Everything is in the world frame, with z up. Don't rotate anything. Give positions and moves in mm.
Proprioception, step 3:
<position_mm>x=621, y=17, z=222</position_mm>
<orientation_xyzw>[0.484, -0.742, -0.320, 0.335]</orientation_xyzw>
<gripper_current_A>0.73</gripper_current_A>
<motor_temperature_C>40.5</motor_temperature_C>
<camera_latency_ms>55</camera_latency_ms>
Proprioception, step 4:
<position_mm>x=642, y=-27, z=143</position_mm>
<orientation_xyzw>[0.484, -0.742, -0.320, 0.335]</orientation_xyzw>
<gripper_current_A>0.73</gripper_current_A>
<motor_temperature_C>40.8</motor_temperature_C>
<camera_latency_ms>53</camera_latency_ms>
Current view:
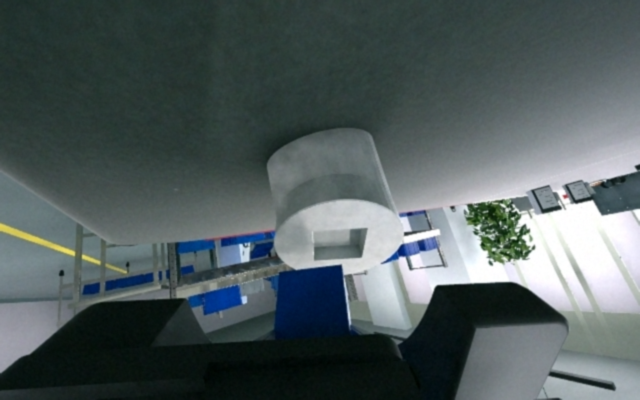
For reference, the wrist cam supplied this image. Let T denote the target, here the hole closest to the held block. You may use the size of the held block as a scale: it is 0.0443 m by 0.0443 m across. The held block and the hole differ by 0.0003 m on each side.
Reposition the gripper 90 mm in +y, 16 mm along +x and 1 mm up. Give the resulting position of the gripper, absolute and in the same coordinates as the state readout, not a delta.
x=658, y=63, z=144

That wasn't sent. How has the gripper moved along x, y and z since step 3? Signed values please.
x=21, y=-44, z=-79
